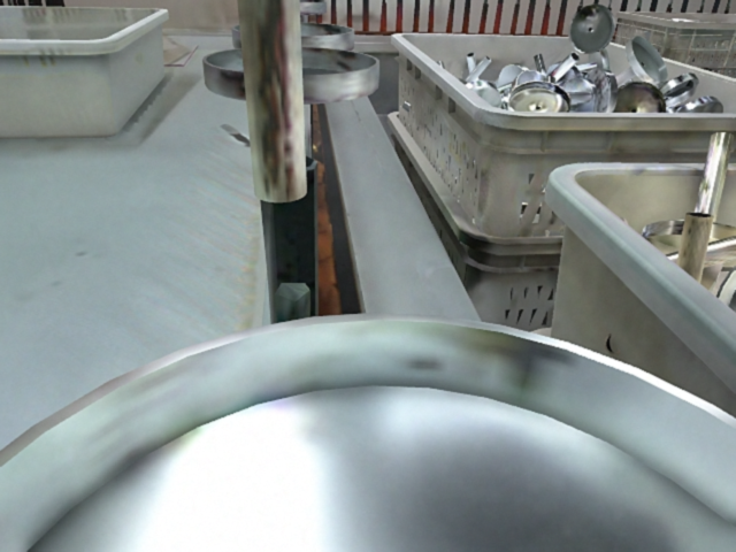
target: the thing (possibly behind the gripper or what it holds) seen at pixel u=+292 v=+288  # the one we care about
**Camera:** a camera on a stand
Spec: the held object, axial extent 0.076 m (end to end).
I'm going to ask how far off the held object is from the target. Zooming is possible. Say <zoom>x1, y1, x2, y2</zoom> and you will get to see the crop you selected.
<zoom>110, 20, 410, 320</zoom>
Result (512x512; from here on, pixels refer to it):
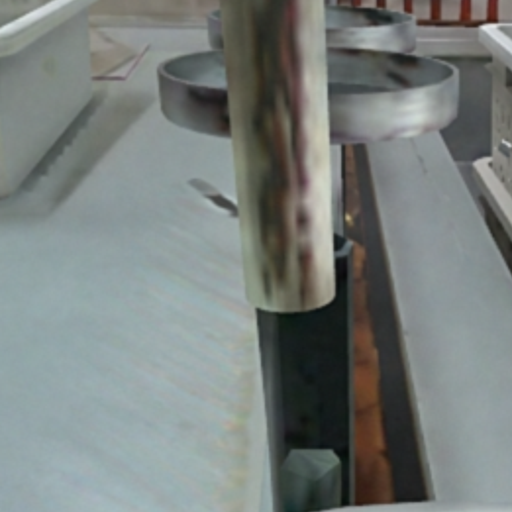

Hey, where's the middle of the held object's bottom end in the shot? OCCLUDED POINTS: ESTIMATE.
(290, 294)

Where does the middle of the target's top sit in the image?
(309, 459)

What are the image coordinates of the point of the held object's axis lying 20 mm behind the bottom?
(281, 150)

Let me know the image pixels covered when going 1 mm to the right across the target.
7.0

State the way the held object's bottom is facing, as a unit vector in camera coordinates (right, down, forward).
[-0.02, 0.86, 0.52]

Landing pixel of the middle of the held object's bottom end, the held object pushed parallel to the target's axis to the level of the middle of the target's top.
(297, 433)

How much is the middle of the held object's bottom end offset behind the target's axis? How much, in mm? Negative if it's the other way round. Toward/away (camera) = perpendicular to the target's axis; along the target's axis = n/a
7.8

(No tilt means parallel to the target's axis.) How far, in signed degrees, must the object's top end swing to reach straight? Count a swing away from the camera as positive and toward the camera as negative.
+2°

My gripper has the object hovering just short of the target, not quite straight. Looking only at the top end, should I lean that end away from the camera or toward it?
Away from the camera.
